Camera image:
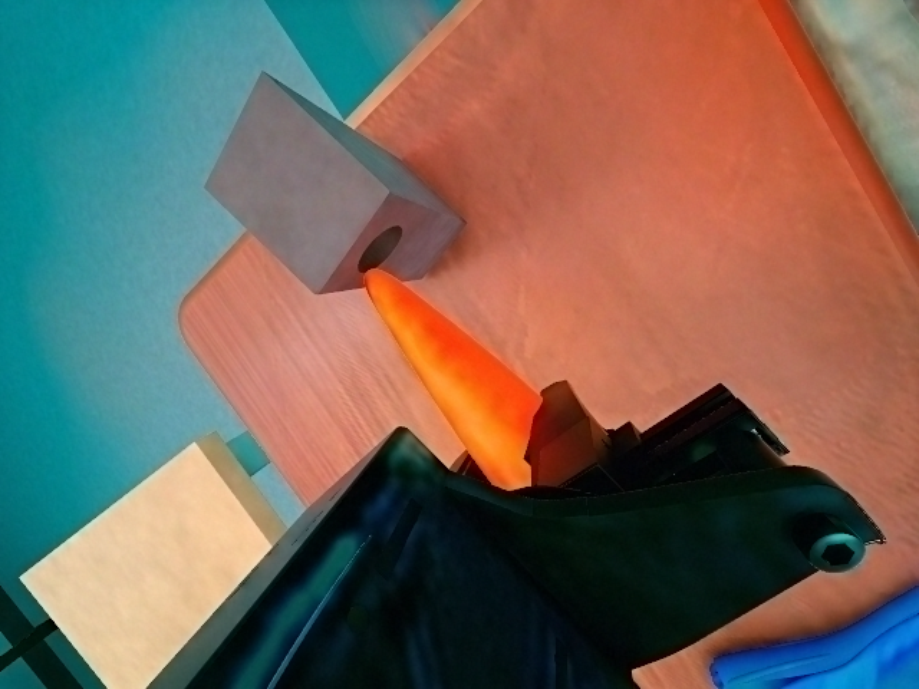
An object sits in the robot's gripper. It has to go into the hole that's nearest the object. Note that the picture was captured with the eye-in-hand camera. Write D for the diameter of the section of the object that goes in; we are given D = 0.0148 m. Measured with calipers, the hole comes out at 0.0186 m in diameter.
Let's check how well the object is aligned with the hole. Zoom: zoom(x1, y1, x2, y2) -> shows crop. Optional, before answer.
zoom(310, 190, 560, 440)
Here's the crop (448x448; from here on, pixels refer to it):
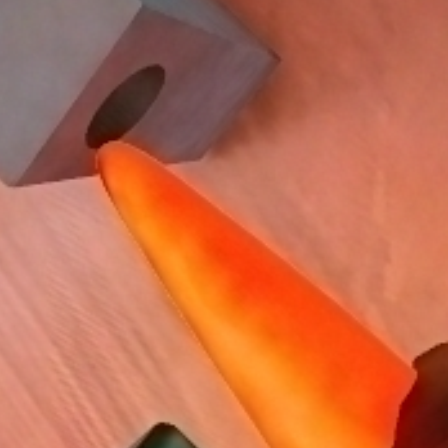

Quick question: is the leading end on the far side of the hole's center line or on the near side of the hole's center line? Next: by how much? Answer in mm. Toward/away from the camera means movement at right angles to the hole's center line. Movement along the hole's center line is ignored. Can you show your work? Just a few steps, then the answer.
Leading end at x=103, y=146, hole at x=126, y=108
Gap along the axis ≈ 2.1 mm
Pushed straight in, it lands at x=94, y=138
Its miss has a component of 2.3 px to the near side
Scale that way ≈ 2.14 px/mm
Offset = 2.3 / 2.14 = 1.1 mm
Final answer: Near side, 1.1 mm

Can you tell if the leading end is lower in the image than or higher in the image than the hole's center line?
Lower
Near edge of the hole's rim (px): x=112, y=91
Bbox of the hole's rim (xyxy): [85, 64, 165, 148]
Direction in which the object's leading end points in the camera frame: [-0.67, -0.74, 0.04]
